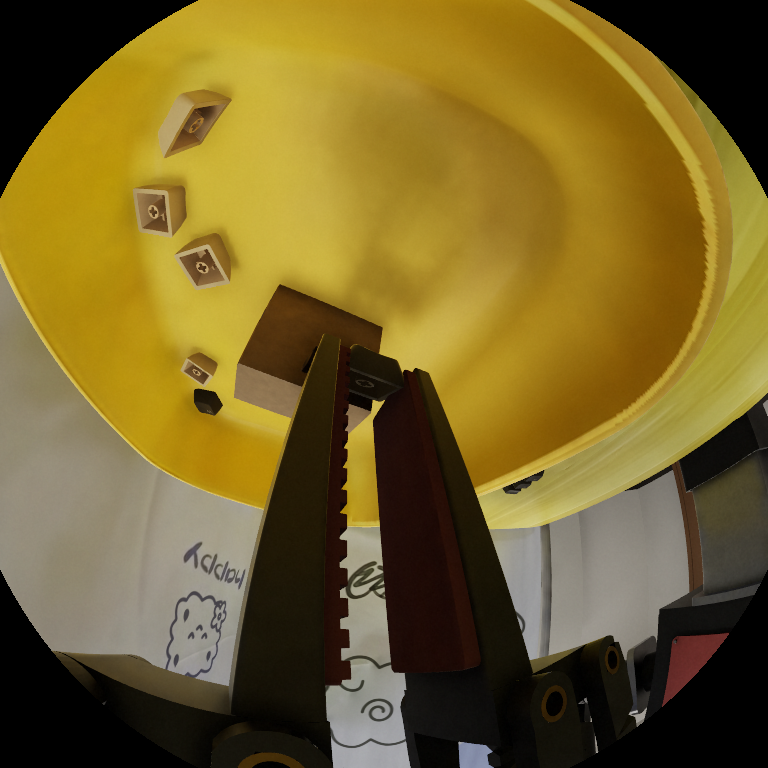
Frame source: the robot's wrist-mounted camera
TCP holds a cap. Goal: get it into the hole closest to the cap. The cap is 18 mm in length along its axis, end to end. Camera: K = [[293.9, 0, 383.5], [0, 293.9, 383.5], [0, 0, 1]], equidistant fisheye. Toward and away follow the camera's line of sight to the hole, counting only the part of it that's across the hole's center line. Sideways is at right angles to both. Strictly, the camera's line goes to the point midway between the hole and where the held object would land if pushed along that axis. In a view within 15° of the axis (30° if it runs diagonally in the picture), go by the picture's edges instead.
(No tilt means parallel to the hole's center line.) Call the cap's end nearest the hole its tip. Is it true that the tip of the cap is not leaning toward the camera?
Yes
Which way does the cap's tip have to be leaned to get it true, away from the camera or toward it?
Toward
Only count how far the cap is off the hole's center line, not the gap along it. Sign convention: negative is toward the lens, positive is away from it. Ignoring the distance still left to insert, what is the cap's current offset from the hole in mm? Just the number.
-1.0
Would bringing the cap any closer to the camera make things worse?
Yes
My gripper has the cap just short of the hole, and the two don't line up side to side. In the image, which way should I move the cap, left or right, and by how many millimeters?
Left, 8.3 mm
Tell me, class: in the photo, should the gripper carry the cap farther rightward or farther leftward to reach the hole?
It should carry it farther leftward.
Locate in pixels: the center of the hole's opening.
(333, 367)
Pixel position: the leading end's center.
(357, 378)
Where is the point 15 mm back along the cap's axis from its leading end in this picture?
(375, 365)
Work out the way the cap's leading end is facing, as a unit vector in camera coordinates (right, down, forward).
[-0.40, 0.22, 0.89]
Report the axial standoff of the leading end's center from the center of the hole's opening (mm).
3.8 mm
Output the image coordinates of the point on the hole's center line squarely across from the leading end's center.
(337, 361)
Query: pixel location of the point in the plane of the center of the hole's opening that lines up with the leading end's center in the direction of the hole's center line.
(352, 384)
